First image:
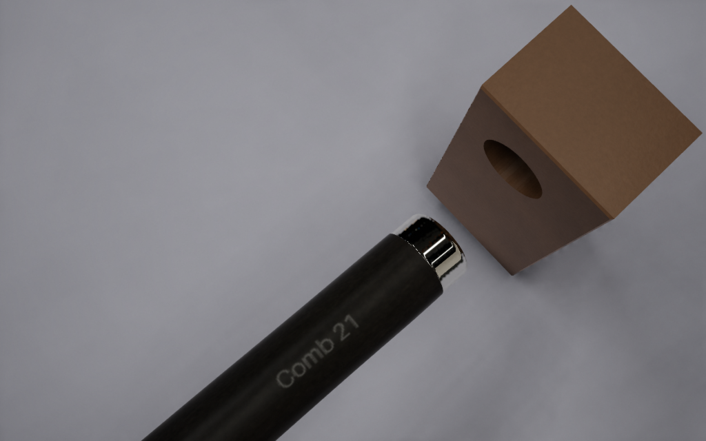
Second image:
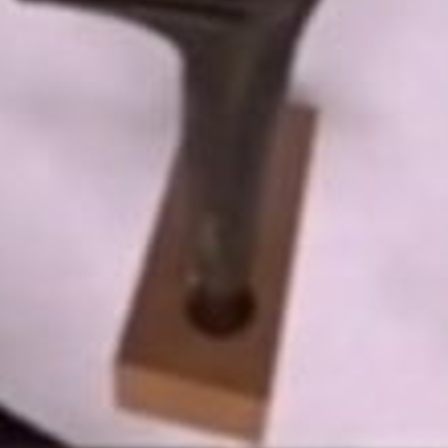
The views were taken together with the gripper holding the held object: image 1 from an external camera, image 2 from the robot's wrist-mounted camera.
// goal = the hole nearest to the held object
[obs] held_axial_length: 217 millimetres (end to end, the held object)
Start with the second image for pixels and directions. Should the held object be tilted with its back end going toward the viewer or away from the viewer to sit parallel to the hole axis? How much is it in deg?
away, 7 degrees
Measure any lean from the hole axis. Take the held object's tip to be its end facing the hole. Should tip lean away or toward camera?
toward
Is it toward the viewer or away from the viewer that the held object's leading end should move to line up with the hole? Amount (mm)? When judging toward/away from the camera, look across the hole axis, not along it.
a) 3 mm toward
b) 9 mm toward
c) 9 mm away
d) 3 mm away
d
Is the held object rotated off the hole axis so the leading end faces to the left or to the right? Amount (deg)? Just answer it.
left, 1 degree
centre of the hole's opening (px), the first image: (512, 169)
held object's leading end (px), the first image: (443, 240)
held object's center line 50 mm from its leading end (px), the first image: (282, 378)
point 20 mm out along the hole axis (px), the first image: (454, 222)
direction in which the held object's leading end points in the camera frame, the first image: [0.75, -0.61, 0.28]
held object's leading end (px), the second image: (215, 263)
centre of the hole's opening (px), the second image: (219, 303)
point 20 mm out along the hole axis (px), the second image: (222, 266)
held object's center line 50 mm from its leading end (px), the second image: (226, 172)
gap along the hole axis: 26 mm
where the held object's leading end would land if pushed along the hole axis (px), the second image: (212, 312)
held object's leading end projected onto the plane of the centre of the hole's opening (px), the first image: (519, 170)
